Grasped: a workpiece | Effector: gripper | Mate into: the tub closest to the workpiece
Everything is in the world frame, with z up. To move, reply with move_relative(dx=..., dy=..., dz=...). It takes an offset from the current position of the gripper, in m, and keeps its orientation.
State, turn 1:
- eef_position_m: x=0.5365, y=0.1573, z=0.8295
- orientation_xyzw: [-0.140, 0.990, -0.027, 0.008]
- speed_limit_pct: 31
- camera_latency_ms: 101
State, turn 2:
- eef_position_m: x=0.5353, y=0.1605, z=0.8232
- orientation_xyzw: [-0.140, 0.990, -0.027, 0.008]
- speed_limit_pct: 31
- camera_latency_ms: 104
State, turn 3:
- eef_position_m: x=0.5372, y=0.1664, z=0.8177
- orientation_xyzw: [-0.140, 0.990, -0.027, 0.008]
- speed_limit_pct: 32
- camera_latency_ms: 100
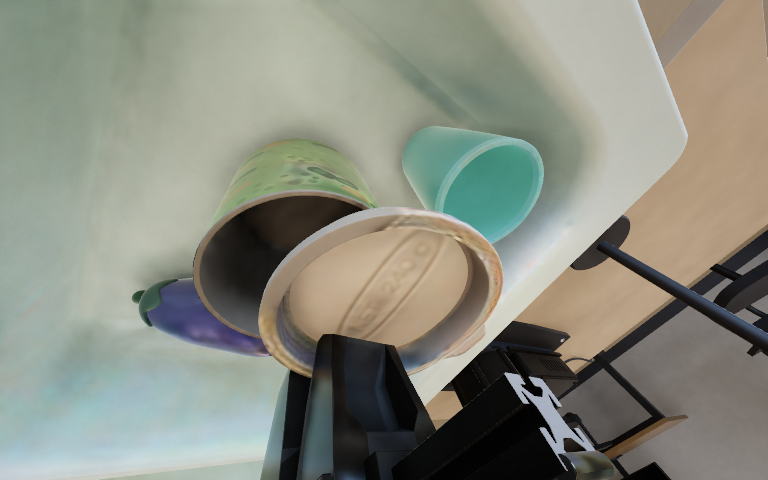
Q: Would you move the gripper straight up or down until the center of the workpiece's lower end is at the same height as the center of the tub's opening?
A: move_relative(dx=0.0000, dy=0.0000, dz=-0.0133)
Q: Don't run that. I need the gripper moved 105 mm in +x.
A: move_relative(dx=0.1050, dy=0.0000, dz=0.0000)
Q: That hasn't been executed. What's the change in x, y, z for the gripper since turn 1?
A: x=0.0007, y=0.0091, z=-0.0118
